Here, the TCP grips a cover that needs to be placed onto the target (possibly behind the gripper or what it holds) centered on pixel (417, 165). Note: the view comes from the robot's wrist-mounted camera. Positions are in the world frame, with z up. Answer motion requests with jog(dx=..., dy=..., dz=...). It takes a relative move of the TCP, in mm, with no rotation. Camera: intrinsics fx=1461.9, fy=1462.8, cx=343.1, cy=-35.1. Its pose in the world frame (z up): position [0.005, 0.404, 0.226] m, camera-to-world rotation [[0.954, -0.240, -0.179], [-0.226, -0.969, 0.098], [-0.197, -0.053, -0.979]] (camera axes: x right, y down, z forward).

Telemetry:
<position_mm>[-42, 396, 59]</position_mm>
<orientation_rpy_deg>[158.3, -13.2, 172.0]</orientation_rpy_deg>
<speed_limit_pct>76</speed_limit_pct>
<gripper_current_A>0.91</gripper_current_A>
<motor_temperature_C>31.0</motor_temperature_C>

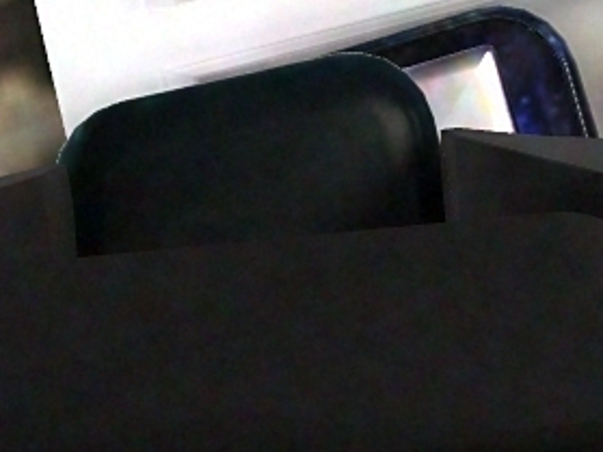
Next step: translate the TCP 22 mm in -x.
jog(dx=-22, dy=0, dz=0)
